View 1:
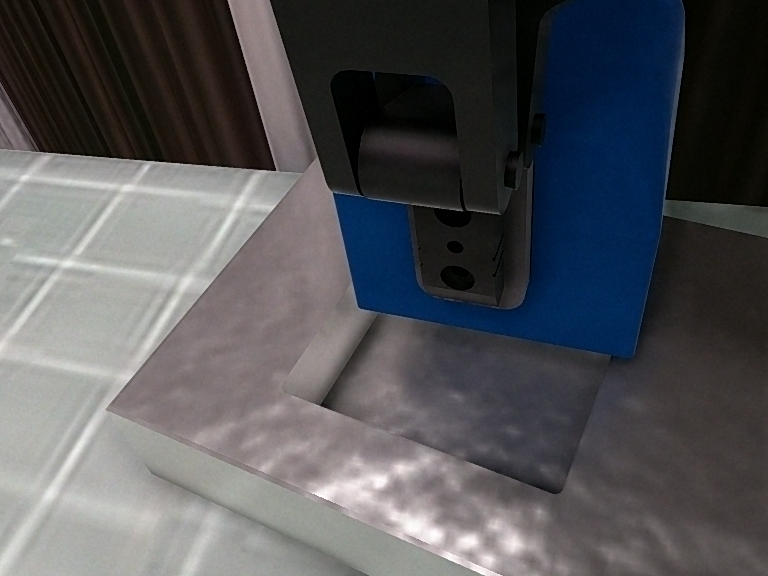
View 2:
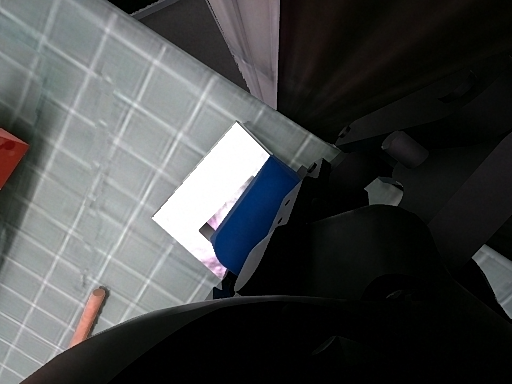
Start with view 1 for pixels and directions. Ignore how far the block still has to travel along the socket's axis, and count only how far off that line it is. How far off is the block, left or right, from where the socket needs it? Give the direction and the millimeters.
12 mm right
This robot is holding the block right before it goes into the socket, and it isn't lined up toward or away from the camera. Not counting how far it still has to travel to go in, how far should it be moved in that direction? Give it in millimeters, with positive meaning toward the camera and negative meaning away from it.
+24 mm
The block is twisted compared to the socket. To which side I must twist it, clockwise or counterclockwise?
Clockwise
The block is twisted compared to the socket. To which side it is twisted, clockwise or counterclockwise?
Counterclockwise
